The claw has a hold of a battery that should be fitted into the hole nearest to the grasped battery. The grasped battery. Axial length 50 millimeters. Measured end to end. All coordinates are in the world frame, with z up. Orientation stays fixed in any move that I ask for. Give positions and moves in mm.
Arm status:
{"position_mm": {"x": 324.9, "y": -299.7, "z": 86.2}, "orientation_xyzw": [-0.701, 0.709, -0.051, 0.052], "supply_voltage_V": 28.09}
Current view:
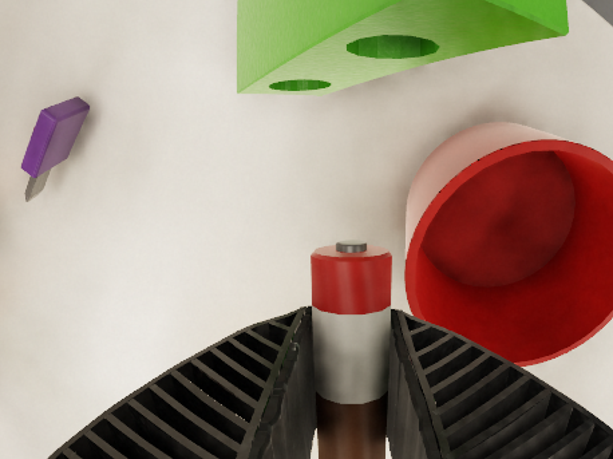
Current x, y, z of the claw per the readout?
{"x": 324.9, "y": -299.7, "z": 86.2}

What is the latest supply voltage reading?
28.09 V

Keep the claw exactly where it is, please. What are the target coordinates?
{"x": 324.9, "y": -299.7, "z": 86.2}
